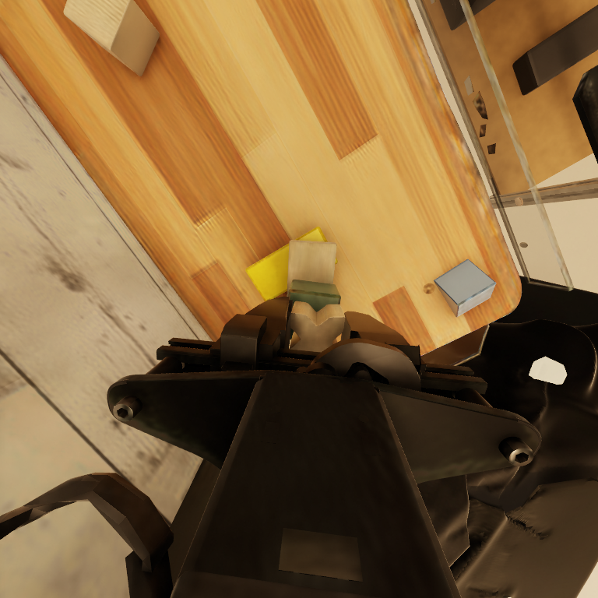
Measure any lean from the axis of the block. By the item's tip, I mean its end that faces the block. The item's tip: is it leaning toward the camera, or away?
away
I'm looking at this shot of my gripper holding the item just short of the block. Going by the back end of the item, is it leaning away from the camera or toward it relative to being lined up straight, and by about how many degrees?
Toward the camera, 4°
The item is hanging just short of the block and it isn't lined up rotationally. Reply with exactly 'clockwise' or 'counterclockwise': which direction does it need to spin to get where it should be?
clockwise
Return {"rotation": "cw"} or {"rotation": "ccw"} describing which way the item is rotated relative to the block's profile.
{"rotation": "ccw"}
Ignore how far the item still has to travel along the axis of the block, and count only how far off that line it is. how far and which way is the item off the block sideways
2 mm right
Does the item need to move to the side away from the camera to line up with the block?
No
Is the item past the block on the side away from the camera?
Yes
